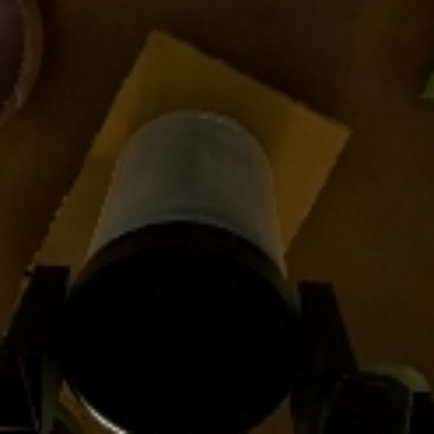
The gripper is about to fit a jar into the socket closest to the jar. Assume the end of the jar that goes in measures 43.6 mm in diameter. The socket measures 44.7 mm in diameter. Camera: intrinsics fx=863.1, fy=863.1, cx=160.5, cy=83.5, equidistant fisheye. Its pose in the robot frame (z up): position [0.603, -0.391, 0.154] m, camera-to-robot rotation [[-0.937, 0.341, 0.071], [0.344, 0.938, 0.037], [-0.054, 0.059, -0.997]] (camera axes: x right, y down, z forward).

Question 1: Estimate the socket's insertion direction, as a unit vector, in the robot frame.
[0.00, 0.00, -1.00]

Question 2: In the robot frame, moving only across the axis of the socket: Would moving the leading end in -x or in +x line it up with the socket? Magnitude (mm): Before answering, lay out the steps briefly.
Move right ≈ 0.1 mm, along [-0.94, 0.34, 0.00]
Move down in the image ≈ 2.4 mm, along [0.34, 0.94, 0.00]
x: 0.1 × -0.94 + 2.4 × 0.34 = 0.7 mm
So: +x, 0.7 mm

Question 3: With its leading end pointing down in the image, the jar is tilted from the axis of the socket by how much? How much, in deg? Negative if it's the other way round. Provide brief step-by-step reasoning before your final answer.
Leading end at (193, 182)
50 mm back along its center line: (186, 263)
If it were straight, that would be at (189, 221)
The difference has a component of 42.5 px down in the image
At about 4.35 px/mm, that's 42.5 / 4.35 = 9.8 mm
Its back end leans asin(9.8 / 50) = 11° that way, so its leading end points up in the image
So: -11

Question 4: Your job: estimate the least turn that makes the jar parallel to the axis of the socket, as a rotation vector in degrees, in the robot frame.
[10, -4, 0]

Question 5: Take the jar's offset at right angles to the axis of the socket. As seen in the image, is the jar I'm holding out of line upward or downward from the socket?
upward
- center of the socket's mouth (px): (193, 186)
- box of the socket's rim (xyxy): [116, 108, 271, 261]
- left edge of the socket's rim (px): (116, 185)
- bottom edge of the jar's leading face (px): (193, 252)
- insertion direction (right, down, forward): [0.05, -0.06, 1.00]

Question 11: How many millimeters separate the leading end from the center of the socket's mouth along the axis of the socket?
Can't tell exactly when looking along the axis: about 0 to 12 mm. A side view would help.
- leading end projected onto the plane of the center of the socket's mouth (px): (193, 178)
